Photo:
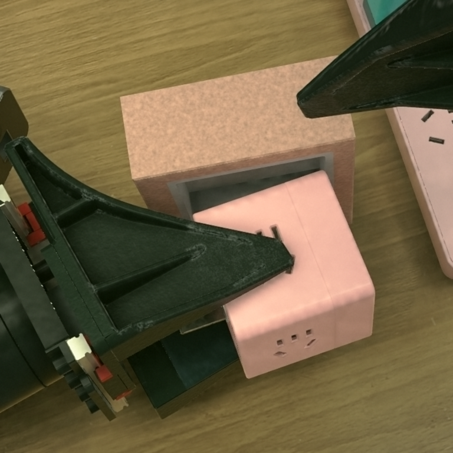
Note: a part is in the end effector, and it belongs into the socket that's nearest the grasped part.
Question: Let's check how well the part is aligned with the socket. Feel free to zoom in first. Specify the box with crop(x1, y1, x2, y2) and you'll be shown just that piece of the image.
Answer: crop(110, 120, 390, 400)
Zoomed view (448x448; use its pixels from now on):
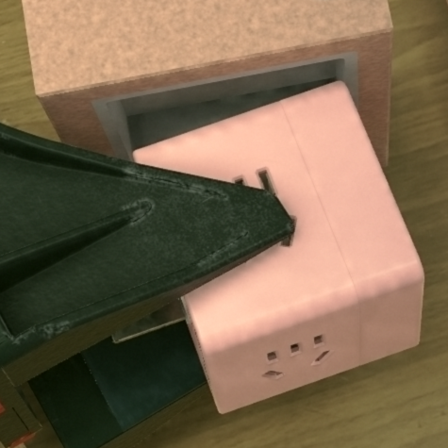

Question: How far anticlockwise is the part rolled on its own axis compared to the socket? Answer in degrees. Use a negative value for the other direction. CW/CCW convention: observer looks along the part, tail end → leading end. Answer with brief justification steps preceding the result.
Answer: Across its leading end, its midline runs from (142, 190) to (343, 121)
Matched to the socket, that would run from (143, 192) to (343, 119)
So it's rolled about 2° clockwise
Final answer: -2

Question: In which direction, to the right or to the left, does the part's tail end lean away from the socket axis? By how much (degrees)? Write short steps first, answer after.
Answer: Leading end at (243, 156)
50 mm back along its center line: (306, 318)
If it were straight, that would be at (275, 333)
The difference has a component of 32.7 px to the right
At about 3.8 px/mm, that's 32.7 / 3.8 = 8.6 mm
Its tail end leans asin(8.6 / 50) = 10° that way, so its leading end points to the left
Final answer: Right, 10 degrees

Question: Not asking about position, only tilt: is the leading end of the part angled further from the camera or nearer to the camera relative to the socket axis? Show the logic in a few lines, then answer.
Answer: If it were straight, the part would be seen about 73° from end-on
It's seen about 66° from end-on
Its tail end leans 73 - 66 = 7° nearer to the camera, so its leading end points further from the camera
Final answer: Further

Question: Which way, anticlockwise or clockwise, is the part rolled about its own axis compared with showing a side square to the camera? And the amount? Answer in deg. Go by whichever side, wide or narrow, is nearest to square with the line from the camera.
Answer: Clockwise, 5 degrees
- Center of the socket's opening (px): (233, 118)
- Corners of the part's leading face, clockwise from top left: (130, 147), (341, 75), (344, 163), (153, 229)
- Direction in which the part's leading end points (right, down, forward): [-0.32, -0.85, 0.41]
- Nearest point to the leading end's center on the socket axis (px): (240, 156)
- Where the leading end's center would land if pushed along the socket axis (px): (236, 117)
